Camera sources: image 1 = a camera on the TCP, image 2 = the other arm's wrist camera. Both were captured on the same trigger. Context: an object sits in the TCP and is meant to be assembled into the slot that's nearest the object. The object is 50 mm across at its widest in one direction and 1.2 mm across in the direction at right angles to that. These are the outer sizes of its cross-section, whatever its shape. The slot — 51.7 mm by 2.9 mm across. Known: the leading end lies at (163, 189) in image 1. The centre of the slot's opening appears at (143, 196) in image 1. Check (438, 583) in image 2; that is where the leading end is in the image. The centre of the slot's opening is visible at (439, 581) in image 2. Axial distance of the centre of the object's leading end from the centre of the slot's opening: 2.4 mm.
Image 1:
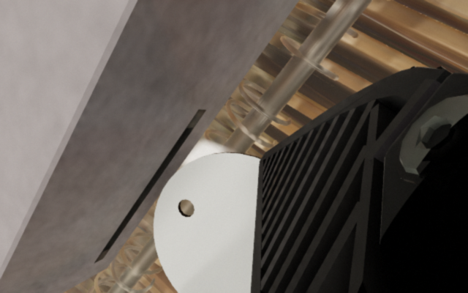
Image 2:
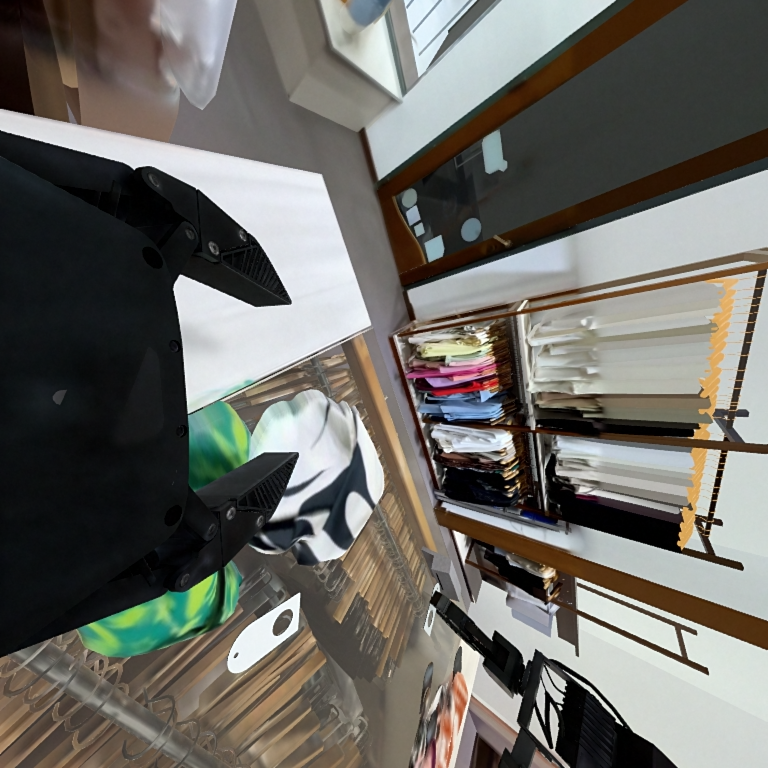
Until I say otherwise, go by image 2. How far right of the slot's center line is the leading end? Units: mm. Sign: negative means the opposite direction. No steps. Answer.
-1.7
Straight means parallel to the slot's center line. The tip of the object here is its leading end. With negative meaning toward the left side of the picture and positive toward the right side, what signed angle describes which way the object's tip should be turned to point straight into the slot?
-4°
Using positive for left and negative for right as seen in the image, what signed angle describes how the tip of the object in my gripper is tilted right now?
-4°
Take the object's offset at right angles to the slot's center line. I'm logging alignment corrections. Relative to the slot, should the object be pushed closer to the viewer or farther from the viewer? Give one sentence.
It should be pushed closer to the viewer.
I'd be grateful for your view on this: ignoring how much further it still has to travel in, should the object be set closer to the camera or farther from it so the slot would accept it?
closer
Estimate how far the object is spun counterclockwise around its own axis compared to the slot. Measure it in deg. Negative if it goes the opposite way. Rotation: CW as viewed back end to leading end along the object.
-2
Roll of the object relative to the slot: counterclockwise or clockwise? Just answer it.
Clockwise
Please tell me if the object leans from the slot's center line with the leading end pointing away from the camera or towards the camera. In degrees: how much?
9 degrees towards
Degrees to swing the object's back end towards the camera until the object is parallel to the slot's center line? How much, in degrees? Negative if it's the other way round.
9
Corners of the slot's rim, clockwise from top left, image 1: (186, 128), (193, 127), (109, 248), (102, 252)
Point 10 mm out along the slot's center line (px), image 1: (164, 222)
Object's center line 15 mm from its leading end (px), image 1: (204, 221)
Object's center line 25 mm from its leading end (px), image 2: (435, 596)
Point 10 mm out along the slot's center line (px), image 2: (438, 586)
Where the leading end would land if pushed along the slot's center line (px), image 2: (438, 582)
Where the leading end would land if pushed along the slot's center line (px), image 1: (158, 183)
